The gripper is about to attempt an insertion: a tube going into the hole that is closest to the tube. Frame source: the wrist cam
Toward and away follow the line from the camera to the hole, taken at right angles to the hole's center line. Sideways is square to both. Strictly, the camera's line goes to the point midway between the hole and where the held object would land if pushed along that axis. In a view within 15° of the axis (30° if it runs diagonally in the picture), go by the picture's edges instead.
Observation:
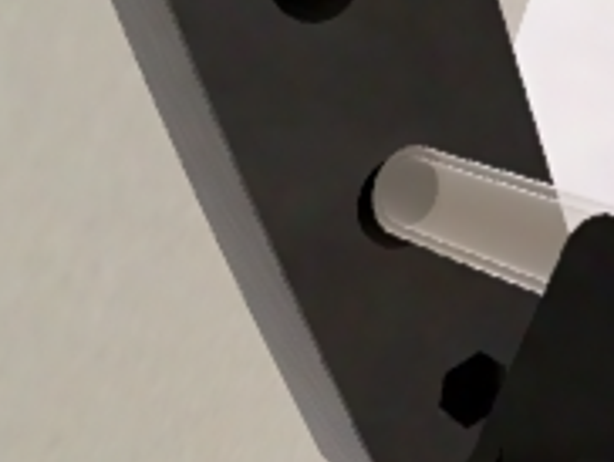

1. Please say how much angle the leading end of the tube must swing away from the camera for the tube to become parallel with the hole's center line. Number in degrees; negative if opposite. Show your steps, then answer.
If it were straight, the tube would be seen about 34° from end-on
It's seen about 40° from end-on
Its rear end leans 40 - 34 = 6° further from the camera, so its leading end points nearer to the camera
Final answer: +6
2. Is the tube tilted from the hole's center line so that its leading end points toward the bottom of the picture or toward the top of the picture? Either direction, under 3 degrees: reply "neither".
Down
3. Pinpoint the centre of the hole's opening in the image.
(400, 202)
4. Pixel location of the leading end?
(410, 191)
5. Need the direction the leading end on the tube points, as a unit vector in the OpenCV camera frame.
[-0.68, -0.16, 0.72]
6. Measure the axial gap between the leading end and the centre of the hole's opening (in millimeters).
2.0 mm
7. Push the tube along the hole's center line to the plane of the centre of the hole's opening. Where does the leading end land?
(403, 187)
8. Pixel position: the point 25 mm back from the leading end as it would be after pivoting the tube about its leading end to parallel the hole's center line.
(510, 247)
